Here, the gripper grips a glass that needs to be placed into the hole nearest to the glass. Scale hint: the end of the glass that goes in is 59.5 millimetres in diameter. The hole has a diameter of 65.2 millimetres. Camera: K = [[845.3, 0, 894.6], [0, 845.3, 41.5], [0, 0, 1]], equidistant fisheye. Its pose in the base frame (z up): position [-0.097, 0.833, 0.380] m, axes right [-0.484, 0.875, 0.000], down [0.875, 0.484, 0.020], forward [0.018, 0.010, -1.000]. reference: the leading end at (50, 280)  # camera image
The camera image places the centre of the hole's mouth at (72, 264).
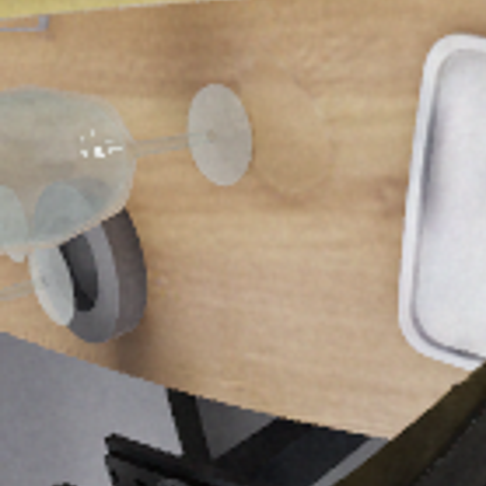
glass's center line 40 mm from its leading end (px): (5, 294)
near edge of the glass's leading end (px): (69, 274)
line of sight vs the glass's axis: 61 deg
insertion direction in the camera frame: [0.00, -0.02, 1.00]
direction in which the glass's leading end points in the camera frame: [0.02, -0.02, 1.00]
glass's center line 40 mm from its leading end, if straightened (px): (6, 294)
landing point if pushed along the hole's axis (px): (76, 272)
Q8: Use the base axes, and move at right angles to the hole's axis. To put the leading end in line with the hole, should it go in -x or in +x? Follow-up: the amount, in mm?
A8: Can't tell exactly from this view: somewhere between 9 mm -x and 4 mm +x. I'd look again from closer, or from another side.
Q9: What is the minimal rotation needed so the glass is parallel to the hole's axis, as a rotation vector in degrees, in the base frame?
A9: [-1, -1, 0]
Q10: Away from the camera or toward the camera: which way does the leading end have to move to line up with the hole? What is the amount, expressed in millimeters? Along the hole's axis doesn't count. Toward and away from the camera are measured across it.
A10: Hard to tell from this view: somewhere between 2 mm toward and 20 mm away. I'd look again from closer, or from another side.
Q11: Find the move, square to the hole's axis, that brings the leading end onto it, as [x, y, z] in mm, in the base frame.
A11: [-2.2, -6.0, 0.0]
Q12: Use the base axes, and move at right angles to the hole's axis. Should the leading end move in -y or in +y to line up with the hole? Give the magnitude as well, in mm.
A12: Hard to tell from this view: somewhere between 17 mm -y and 4 mm -y. I'd look again from closer, or from another side.
